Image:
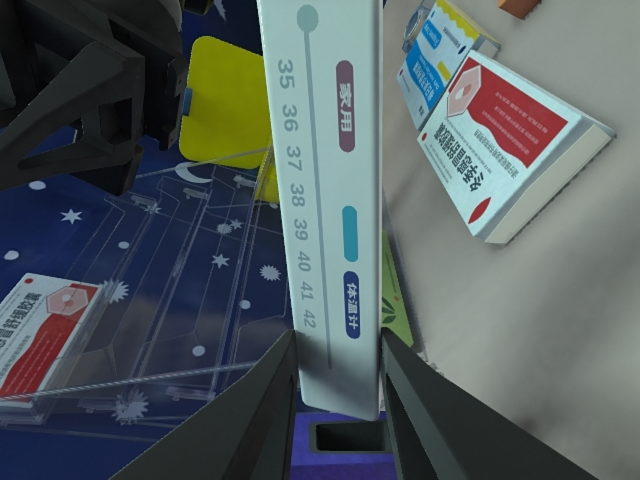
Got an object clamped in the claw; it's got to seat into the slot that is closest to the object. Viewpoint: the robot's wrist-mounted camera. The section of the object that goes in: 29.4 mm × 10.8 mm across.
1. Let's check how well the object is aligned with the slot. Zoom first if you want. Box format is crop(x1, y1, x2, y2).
crop(220, 100, 600, 480)
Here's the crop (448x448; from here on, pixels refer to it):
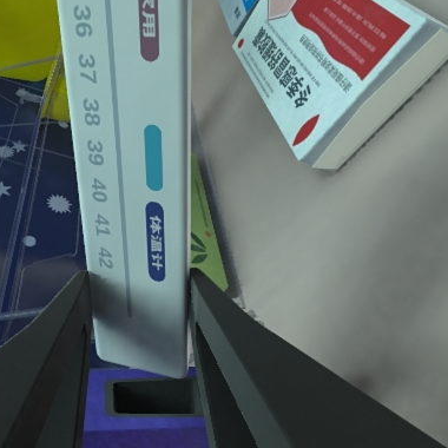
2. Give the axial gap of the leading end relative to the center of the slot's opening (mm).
21.6
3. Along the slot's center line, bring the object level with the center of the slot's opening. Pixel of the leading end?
[145, 397]
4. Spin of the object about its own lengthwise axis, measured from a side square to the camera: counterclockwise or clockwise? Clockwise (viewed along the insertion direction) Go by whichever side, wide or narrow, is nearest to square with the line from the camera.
clockwise
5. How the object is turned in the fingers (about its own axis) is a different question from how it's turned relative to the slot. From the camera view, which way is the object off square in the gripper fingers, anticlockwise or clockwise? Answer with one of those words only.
clockwise
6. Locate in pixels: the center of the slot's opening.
[155, 397]
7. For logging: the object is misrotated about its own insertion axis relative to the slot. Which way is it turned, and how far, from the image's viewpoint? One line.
clockwise 15 degrees
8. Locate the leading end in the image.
[143, 360]
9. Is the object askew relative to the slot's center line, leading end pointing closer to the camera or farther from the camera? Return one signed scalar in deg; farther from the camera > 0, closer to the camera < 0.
-10
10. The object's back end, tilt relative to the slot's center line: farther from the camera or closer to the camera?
farther
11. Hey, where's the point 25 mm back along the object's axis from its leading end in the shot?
[140, 297]
